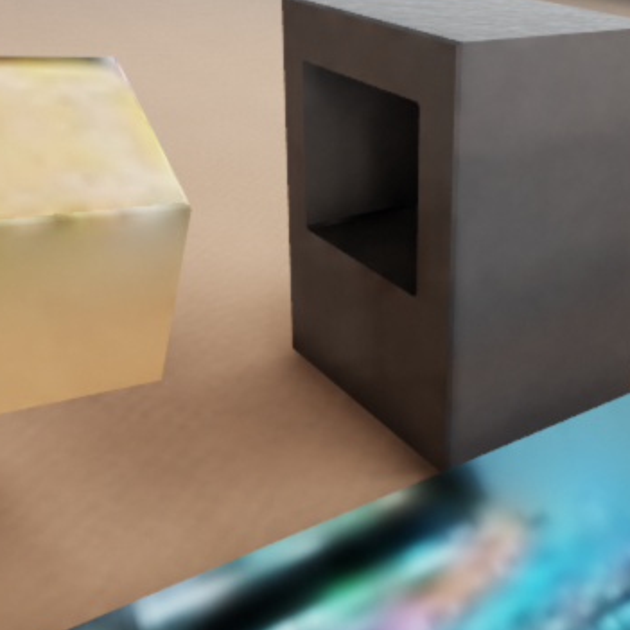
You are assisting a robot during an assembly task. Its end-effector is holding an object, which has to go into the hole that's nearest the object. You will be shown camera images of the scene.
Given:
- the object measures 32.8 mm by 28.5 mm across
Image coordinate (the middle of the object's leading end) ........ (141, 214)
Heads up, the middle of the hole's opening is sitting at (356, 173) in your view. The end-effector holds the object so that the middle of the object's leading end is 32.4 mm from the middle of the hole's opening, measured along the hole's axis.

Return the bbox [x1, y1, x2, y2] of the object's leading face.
[97, 54, 199, 381]
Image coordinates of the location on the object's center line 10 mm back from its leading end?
(56, 223)
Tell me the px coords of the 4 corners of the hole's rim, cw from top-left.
(302, 59), (419, 102), (416, 298), (306, 228)
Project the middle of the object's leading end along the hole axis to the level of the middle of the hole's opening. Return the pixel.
(360, 175)
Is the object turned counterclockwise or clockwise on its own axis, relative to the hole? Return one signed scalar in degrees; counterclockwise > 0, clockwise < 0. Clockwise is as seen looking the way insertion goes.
-21
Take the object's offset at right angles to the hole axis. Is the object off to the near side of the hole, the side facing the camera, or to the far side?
near
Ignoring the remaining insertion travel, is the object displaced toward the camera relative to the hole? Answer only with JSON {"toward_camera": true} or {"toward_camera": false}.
{"toward_camera": true}
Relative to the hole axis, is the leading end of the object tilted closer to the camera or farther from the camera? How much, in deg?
0°
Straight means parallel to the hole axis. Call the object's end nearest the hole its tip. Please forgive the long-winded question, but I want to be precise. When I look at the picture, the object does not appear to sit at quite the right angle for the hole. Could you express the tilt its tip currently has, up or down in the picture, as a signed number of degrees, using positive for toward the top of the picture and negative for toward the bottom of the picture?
-5°
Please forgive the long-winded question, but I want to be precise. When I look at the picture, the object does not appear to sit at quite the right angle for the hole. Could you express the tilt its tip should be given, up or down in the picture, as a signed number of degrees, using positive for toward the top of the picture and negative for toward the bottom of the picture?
+5°
